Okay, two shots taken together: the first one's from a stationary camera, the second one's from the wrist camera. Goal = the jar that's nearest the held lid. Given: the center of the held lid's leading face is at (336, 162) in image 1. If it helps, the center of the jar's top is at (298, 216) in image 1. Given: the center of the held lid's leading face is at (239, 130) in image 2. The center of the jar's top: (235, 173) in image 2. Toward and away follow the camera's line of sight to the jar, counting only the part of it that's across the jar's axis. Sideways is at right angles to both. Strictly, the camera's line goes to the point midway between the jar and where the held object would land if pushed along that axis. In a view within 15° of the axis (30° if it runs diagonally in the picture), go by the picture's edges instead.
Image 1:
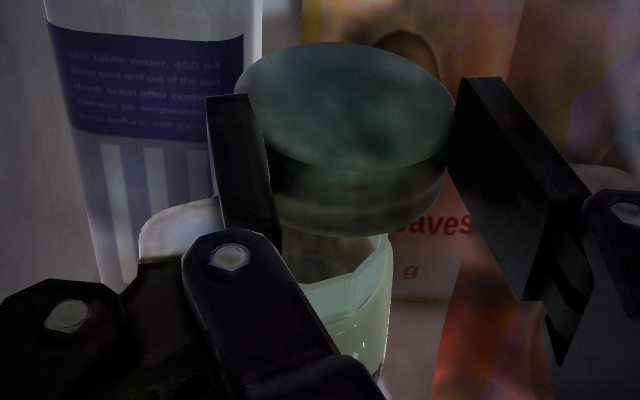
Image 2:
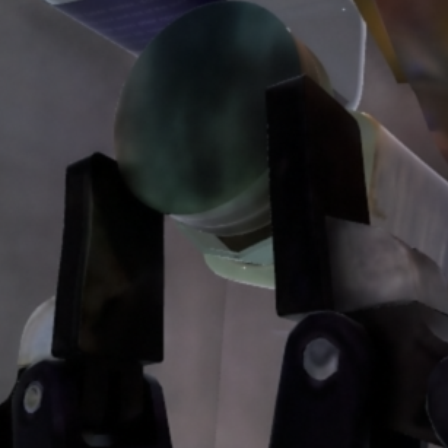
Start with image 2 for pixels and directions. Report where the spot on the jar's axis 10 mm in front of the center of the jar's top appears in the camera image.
(209, 162)

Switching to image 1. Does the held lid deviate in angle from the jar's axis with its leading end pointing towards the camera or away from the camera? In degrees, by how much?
towards, 3 degrees

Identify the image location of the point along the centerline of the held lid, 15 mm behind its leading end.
(345, 100)

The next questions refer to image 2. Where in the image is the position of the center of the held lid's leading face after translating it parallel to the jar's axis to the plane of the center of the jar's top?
(264, 144)

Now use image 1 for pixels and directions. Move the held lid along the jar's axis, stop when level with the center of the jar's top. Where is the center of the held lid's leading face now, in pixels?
(332, 197)

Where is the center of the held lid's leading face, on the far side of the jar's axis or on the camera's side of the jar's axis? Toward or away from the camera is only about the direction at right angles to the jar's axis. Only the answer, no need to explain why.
far side

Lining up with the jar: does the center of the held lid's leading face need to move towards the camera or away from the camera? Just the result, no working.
towards

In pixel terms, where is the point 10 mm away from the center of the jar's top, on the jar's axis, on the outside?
(300, 181)

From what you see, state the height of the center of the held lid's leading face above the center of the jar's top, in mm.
10.3 mm

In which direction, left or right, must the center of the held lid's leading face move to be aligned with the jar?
left

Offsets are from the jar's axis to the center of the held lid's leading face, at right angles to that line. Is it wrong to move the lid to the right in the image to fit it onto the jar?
Yes

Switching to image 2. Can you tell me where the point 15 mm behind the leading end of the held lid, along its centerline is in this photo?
(198, 104)
